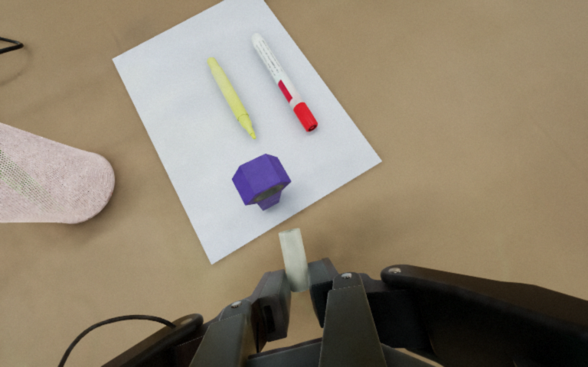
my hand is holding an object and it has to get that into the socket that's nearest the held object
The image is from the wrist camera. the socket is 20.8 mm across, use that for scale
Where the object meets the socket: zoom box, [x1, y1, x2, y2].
[190, 150, 370, 330]
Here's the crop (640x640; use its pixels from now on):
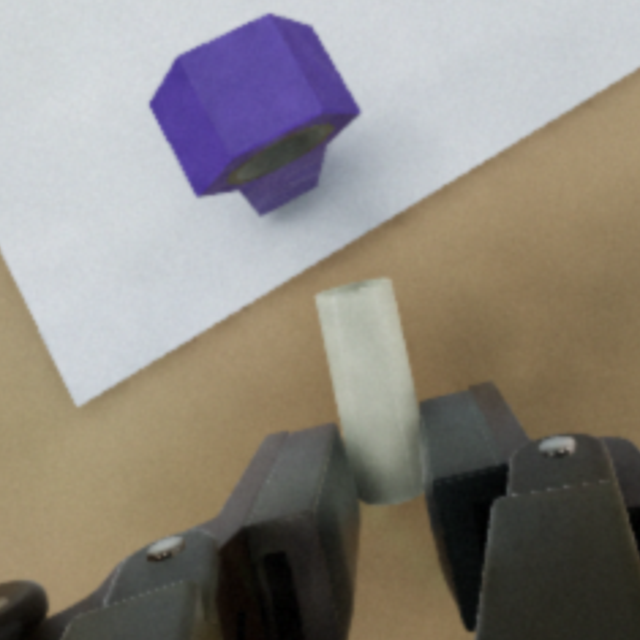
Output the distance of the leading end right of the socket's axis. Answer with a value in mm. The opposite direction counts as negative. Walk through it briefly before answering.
Leading end at (352, 287), socket at (281, 154)
Gap along the axis ≈ 30.8 mm
Pushed straight in, it lands at (280, 153)
Its miss has a component of 0.9 px left
Scale that way ≈ 4.87 px/mm
Offset = 0.9 / 4.87 = 0.2 mm
Answer: -0.2
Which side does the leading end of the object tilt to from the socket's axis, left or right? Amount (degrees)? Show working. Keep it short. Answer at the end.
Leading end at (352, 287)
30 mm back along its center line: (385, 442)
If it were straight, that would be at (429, 428)
The difference has a component of 46.1 px left
At about 5.33 px/mm, that's 46.1 / 5.33 = 8.6 mm
Its back end leans asin(8.6 / 30) = 17° that way, so its leading end points right
Answer: 17° right
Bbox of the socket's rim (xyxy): [236, 128, 325, 179]
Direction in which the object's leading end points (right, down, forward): [-0.21, -0.97, 0.12]
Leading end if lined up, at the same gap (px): (353, 286)
